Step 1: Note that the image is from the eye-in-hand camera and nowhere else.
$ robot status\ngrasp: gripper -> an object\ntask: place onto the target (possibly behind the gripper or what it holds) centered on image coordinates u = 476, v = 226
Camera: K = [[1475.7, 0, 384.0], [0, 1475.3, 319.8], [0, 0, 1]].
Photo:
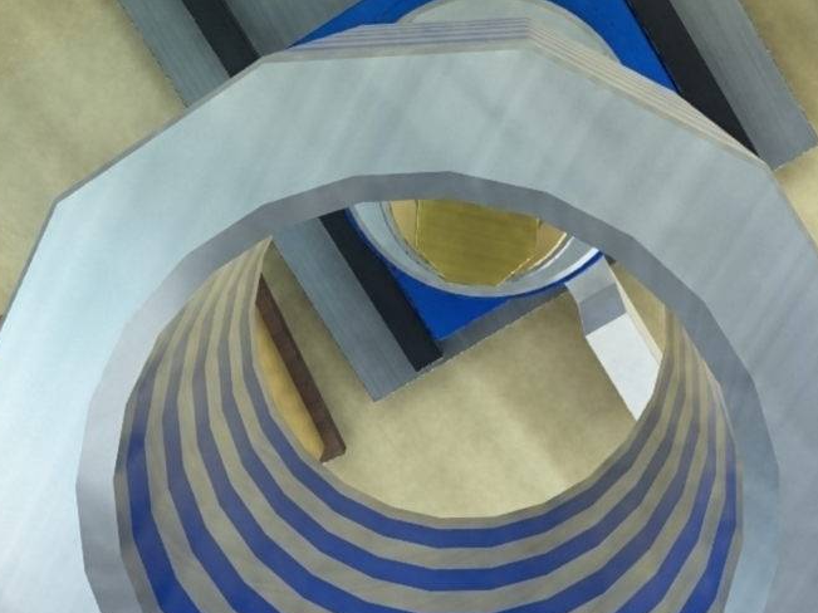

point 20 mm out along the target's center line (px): (471, 265)
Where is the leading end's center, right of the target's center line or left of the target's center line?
left
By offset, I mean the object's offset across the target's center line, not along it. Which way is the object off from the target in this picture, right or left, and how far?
Left, 0.9 mm
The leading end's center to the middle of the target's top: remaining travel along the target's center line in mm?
Hard to tell when looking along the axis: probably 13 to 28 mm. A side view would help.
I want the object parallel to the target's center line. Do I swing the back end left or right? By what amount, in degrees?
right, 1°
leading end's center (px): (458, 319)
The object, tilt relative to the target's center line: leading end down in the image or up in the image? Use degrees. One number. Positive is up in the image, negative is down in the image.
+1
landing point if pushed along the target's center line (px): (466, 267)
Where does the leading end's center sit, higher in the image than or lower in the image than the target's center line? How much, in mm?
lower, 3.8 mm
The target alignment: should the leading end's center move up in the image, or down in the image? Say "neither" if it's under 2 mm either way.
up
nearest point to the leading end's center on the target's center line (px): (470, 272)
